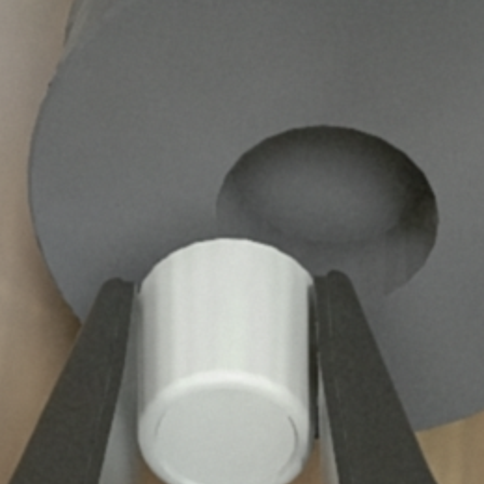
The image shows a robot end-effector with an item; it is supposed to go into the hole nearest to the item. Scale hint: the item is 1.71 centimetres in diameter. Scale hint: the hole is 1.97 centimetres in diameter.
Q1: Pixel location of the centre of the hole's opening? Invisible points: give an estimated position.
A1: (326, 220)

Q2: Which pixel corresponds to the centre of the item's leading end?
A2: (229, 310)

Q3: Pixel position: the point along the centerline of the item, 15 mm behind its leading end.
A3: (226, 424)

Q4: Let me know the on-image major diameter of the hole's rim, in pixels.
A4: 224 px

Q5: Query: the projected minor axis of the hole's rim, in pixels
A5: 181 px

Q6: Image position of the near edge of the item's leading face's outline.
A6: (237, 235)

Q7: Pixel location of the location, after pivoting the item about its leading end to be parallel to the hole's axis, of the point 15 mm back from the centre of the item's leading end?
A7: (210, 423)

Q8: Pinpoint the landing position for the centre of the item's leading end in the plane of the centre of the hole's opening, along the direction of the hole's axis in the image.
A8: (231, 297)

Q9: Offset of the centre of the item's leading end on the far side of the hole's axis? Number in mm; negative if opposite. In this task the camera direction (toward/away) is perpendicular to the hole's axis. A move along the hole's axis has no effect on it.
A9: 10.0

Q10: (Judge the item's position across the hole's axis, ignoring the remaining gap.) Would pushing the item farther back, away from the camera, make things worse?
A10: Yes

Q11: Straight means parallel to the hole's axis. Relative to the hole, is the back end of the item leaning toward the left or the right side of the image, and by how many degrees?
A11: Toward the right side, 5 degrees
